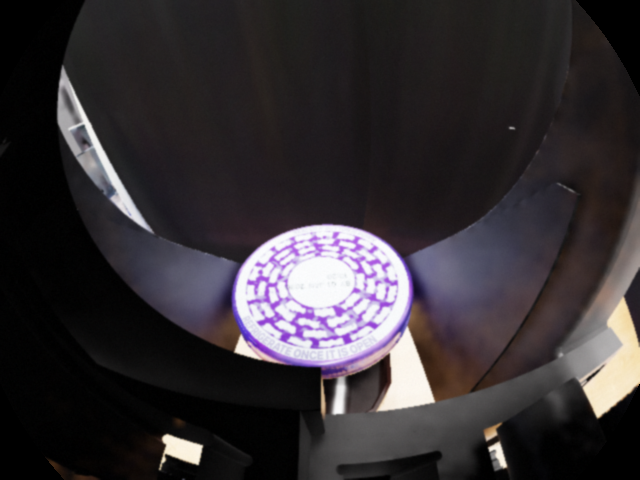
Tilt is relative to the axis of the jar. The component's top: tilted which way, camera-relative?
Away from the camera.
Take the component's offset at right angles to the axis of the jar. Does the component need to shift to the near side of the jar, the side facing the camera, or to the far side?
near
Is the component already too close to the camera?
No
